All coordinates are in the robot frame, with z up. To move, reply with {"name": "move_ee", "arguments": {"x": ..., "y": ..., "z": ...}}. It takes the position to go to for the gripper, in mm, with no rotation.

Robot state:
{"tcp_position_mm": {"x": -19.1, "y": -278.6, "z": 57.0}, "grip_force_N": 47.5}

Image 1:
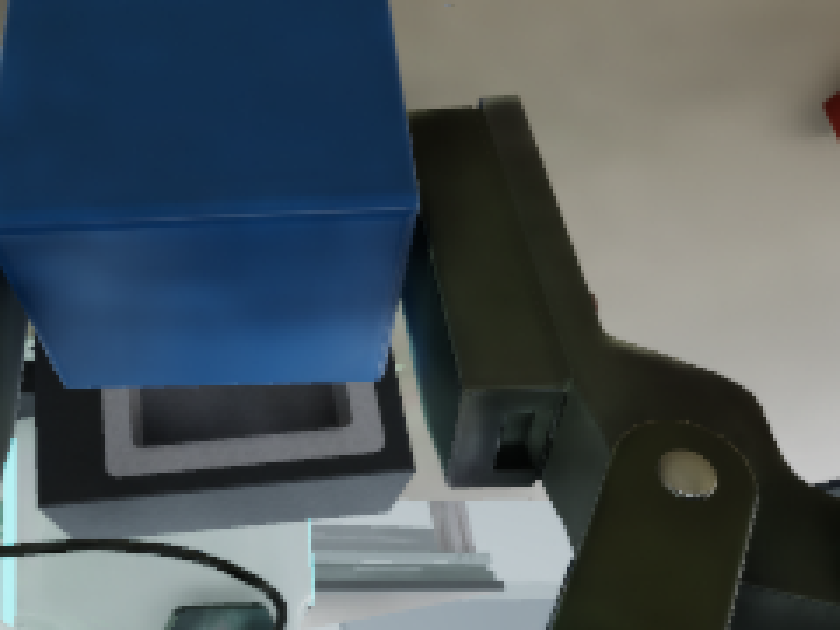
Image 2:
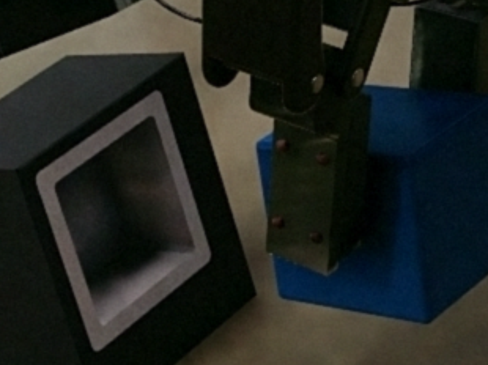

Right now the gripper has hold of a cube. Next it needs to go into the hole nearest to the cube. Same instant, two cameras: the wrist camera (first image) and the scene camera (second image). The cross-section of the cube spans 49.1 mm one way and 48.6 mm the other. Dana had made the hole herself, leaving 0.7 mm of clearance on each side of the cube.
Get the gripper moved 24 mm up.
{"name": "move_ee", "arguments": {"x": -19.1, "y": -278.6, "z": 81.0}}
